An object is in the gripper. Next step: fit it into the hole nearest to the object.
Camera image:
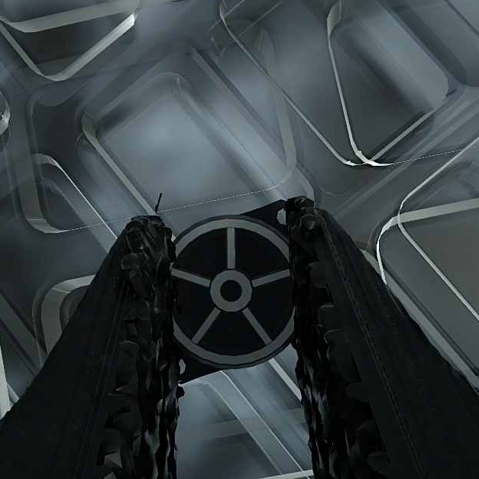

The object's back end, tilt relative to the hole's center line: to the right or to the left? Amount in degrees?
0.0°
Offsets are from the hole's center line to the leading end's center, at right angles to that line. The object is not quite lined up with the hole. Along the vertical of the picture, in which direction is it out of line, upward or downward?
Upward
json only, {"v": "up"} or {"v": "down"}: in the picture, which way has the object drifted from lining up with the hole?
{"v": "up"}
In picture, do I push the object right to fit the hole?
No
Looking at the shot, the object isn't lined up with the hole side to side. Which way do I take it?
Left
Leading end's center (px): (231, 291)
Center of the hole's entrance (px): (189, 348)
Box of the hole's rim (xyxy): [31, 227, 357, 469]
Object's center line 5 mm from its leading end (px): (231, 291)
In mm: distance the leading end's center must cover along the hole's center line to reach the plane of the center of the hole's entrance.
Hard to tell when looking along the axis: about 7 to 21 mm. A side view would settle it.
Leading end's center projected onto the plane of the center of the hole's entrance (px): (233, 291)
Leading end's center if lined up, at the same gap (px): (183, 354)
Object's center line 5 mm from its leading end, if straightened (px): (231, 291)
